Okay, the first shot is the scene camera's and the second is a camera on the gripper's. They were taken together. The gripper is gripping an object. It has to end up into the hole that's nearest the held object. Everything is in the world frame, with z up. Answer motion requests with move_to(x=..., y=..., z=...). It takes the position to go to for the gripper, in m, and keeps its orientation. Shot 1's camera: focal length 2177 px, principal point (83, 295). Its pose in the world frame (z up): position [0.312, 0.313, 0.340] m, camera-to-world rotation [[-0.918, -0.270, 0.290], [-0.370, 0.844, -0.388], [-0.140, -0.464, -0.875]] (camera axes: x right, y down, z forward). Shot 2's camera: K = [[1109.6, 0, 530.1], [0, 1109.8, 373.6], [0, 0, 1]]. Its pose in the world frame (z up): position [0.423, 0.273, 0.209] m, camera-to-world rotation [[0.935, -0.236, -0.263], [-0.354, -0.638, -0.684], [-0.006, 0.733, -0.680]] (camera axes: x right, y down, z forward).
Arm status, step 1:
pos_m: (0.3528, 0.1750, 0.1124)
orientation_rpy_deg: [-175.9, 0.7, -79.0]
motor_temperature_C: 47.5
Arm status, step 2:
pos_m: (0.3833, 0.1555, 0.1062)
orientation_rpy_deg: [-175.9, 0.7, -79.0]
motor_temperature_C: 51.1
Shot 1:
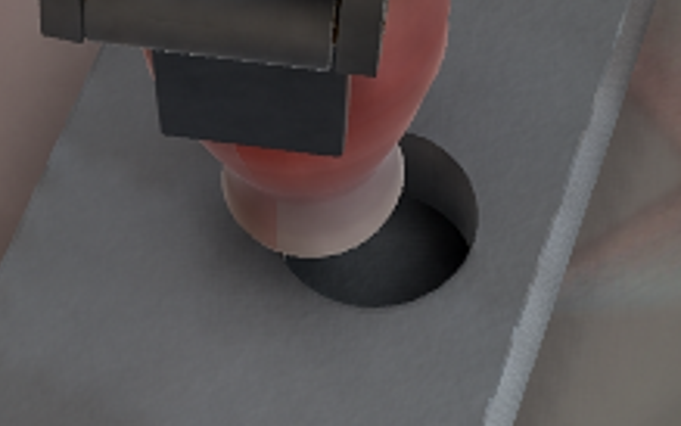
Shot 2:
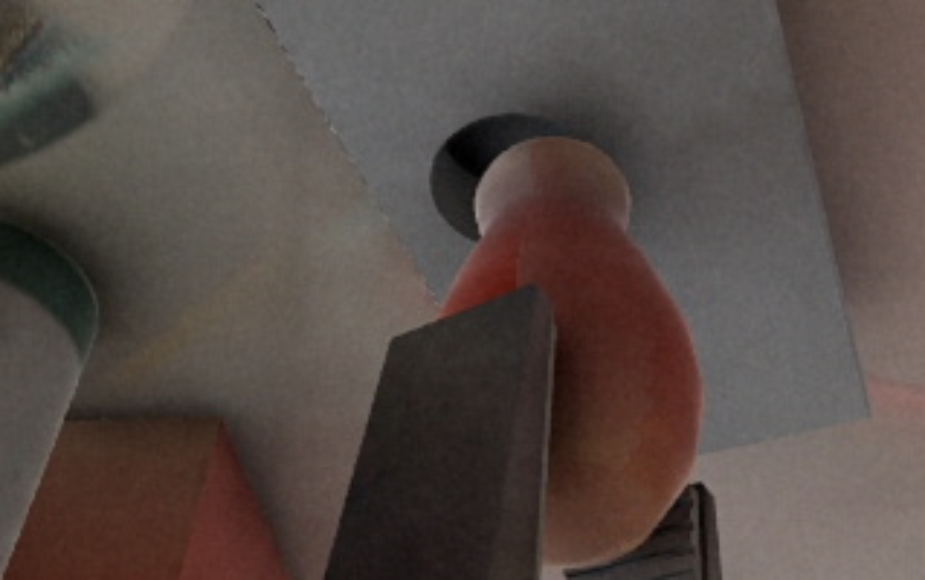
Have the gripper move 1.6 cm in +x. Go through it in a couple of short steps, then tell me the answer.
Now at (0.3833, 0.1555, 0.1062)
Move by (0.0160, 0.0000, 0.0000)
x: 0.3833 + 0.0160 = 0.3993
y: 0.1555 + 0.0000 = 0.1555
z: 0.1062 + 0.0000 = 0.1062
Answer: move_to(x=0.3993, y=0.1555, z=0.1062)

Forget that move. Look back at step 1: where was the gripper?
(0.3528, 0.1750, 0.1124)

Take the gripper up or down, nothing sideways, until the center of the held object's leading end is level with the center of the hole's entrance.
move_to(x=0.3833, y=0.1555, z=0.0957)
